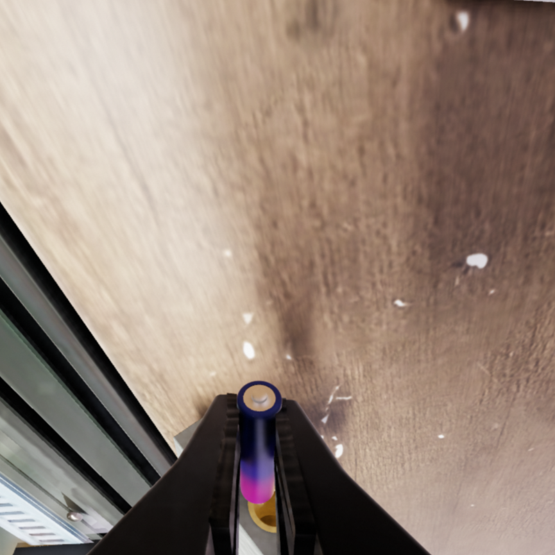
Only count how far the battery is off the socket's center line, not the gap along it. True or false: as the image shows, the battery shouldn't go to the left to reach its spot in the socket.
True

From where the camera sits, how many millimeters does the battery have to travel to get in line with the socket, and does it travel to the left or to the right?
5.5 mm, to the right

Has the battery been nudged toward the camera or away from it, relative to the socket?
Toward it

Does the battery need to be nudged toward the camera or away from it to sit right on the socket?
Away from it

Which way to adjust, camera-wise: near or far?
Far.
